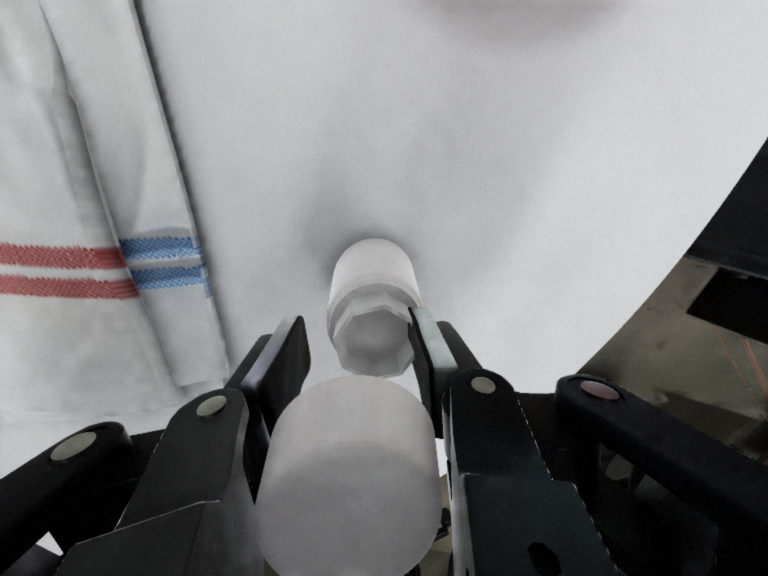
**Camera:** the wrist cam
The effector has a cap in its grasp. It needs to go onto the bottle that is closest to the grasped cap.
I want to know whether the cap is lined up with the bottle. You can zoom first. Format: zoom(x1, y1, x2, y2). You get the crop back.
zoom(190, 246, 520, 576)
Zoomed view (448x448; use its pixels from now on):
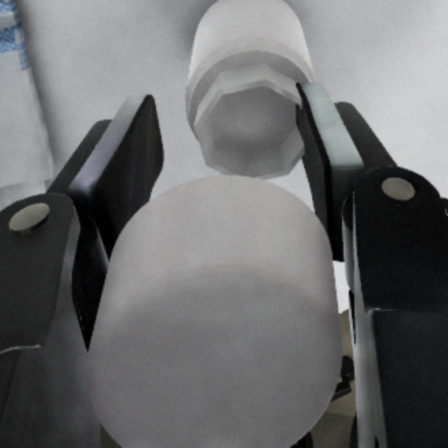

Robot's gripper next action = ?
Tilt the cap's tail end 5 degrees away from the camera, pivoting on its leading end. Shift the cap 6.2 mm right and 3.0 mm toward the camera. Then slide it straight on.

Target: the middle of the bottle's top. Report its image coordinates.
[254, 134]

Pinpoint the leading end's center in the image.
[222, 278]

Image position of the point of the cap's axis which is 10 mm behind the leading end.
[219, 347]

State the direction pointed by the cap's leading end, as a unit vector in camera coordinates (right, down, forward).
[-0.07, -0.25, 0.97]

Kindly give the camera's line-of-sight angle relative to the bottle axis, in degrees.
32

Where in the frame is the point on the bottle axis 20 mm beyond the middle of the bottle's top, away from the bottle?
[259, 193]

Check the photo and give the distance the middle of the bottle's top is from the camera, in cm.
8.8 cm

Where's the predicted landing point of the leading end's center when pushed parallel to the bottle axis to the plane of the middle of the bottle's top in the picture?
[228, 146]
